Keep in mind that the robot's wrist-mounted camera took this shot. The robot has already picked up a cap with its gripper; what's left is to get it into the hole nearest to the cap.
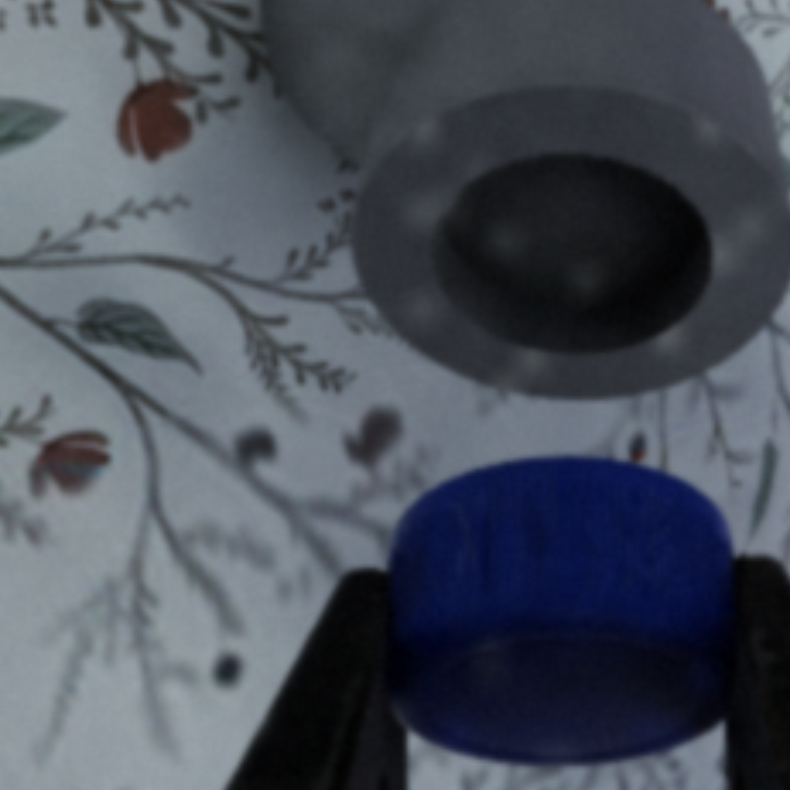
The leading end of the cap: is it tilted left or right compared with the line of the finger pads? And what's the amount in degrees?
0°

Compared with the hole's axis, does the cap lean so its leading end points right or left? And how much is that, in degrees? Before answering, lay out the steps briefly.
Leading end at (560, 551)
10 mm back along its center line: (564, 670)
If it were straight, that would be at (556, 667)
The difference has a component of 8.3 px right
At about 12.32 px/mm, that's 8.3 / 12.32 = 0.7 mm
Its tail end leans asin(0.7 / 10) = 4° that way, so its leading end points left
Answer: Left, 4°
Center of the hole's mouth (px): (570, 261)
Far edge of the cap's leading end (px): (556, 631)
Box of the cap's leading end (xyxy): [389, 455, 731, 630]
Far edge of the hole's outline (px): (567, 354)
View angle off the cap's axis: 62°
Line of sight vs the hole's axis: 46°
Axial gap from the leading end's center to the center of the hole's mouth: 34.9 mm
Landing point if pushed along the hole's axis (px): (571, 265)
